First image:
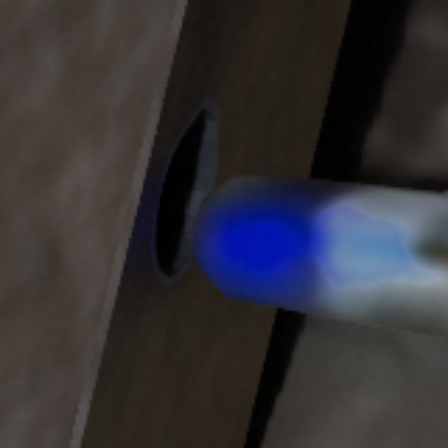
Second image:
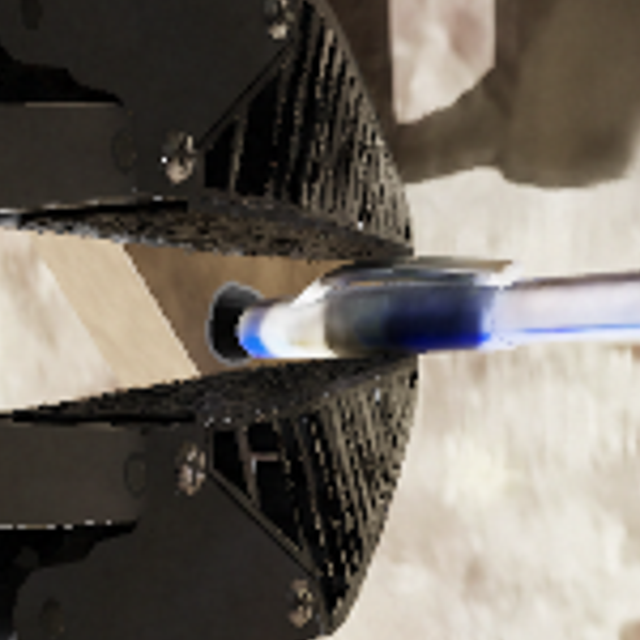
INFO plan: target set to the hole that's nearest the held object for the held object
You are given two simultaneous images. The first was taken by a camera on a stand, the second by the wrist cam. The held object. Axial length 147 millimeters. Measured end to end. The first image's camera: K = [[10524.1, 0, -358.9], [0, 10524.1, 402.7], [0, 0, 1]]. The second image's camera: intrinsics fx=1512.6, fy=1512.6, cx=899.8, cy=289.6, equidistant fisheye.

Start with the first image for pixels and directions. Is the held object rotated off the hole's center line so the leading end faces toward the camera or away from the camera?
Away
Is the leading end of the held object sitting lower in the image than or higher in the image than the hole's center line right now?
Lower
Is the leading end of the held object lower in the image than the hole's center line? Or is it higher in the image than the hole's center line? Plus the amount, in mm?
2 mm lower
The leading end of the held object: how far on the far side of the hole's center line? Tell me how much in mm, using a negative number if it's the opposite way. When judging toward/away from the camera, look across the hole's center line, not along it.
2
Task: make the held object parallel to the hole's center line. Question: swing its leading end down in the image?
No
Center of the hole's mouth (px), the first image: (185, 199)
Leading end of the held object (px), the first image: (208, 231)
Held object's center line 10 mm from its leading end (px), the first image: (356, 253)
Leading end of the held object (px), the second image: (257, 327)
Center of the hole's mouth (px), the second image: (238, 325)
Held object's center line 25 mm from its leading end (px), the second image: (351, 322)
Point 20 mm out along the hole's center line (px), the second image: (325, 322)
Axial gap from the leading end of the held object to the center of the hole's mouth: 2 mm
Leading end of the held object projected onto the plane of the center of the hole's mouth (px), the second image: (250, 327)
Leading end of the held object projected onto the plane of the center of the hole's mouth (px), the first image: (185, 226)
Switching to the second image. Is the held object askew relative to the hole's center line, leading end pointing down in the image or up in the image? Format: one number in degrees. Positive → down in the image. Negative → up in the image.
0
